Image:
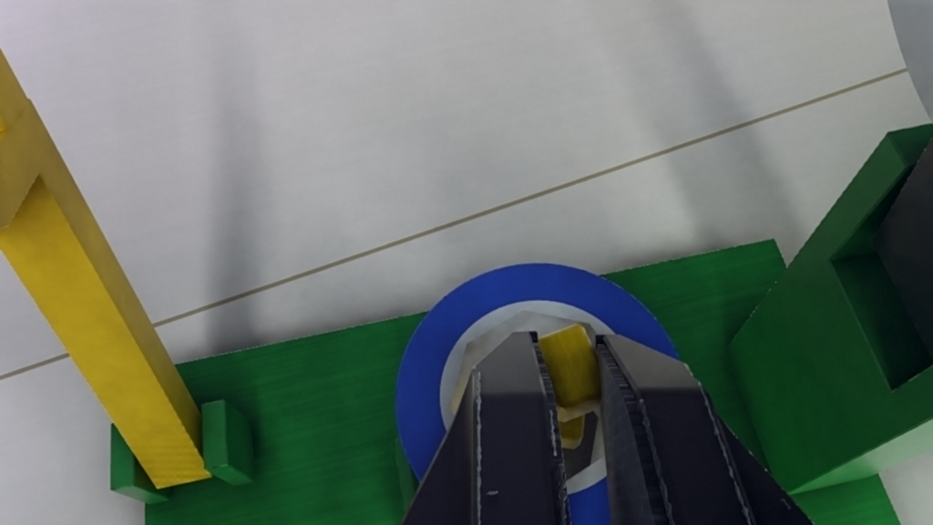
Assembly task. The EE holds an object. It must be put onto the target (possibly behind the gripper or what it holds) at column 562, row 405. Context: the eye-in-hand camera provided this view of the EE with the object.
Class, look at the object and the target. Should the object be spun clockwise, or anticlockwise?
clockwise

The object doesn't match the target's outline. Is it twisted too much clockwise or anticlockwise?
anticlockwise

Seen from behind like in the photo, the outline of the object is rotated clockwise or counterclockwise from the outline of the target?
counterclockwise

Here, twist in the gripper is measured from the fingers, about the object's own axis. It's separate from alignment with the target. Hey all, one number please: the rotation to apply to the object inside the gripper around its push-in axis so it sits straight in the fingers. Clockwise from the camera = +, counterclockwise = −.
20°

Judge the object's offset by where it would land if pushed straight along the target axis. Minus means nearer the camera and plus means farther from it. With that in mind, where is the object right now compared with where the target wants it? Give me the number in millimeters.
-2 mm
